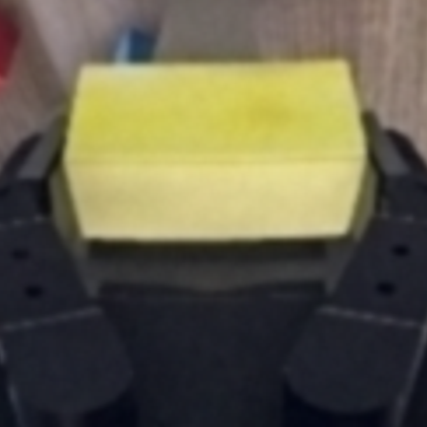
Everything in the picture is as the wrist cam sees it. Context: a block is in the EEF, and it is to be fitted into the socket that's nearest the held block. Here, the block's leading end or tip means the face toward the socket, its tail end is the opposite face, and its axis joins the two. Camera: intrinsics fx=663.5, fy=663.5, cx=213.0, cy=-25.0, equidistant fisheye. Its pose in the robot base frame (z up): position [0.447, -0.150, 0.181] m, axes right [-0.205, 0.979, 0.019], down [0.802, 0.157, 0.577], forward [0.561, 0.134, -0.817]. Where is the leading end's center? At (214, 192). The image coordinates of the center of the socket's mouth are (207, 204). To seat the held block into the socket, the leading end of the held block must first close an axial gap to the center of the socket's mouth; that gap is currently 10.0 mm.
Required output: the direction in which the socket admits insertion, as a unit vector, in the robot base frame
[0.98, 0.20, 0.00]
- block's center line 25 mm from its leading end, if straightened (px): (215, 122)
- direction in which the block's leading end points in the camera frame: [0.02, 0.82, 0.57]
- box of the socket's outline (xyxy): [72, 151, 342, 258]
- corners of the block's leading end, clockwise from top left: (97, 146), (331, 143), (347, 237), (82, 241)

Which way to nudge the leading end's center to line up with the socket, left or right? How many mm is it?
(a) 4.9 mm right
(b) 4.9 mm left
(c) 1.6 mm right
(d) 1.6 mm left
d

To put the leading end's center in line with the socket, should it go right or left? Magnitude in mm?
left, 1.6 mm

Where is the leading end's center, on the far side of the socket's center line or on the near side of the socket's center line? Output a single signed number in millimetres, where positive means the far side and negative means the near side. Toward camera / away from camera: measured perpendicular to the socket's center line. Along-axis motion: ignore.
-3.3

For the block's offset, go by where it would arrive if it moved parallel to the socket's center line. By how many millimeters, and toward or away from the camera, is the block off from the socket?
3.3 mm toward the camera.
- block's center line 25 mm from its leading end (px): (211, 121)

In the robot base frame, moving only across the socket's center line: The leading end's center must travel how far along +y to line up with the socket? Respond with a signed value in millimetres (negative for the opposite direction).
-1.5

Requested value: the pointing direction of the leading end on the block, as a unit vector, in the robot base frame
[0.97, 0.23, 0.01]
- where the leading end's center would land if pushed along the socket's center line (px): (213, 215)
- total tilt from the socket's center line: 2 deg
